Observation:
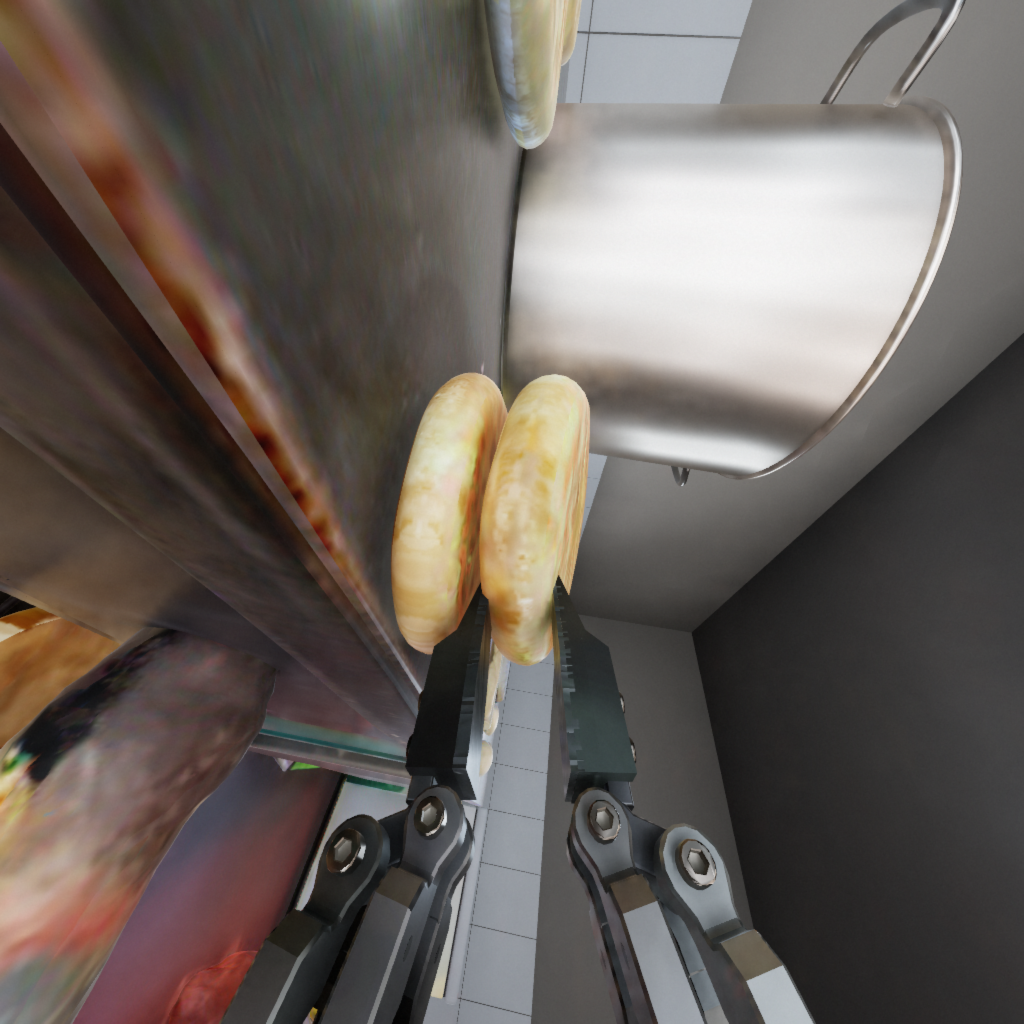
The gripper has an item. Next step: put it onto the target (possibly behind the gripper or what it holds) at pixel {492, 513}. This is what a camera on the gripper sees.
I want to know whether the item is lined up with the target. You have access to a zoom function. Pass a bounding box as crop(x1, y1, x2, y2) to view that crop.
crop(250, 280, 760, 790)
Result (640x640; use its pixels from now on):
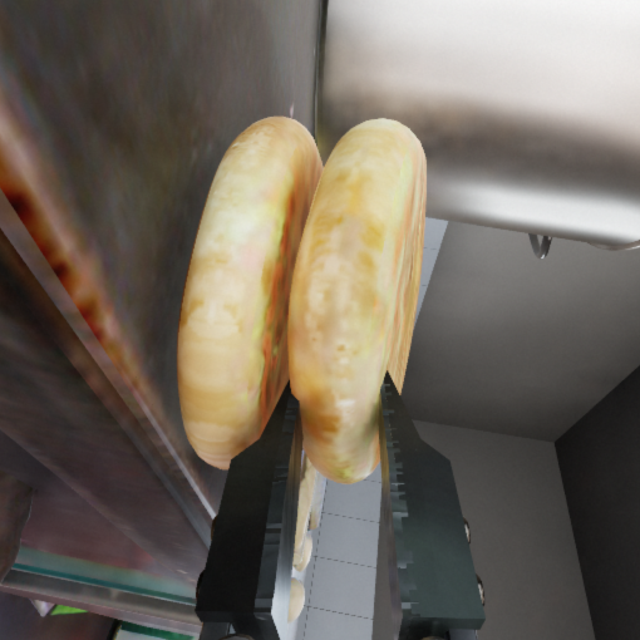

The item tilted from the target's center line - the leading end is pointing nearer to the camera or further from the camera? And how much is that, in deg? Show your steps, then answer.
If it were straight, the item would be seen about 87° from end-on
It's seen about 76° from end-on
Its tail end leans 87 - 76 = 11° nearer to the camera, so its leading end points further from the camera
Final answer: 11° further

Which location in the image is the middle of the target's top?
[303, 293]

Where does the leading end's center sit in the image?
[340, 292]

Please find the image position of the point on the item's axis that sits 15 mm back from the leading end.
[381, 298]

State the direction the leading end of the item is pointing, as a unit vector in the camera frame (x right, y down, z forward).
[-0.96, -0.12, 0.27]

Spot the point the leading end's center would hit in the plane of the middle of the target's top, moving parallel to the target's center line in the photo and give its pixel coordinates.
[304, 287]
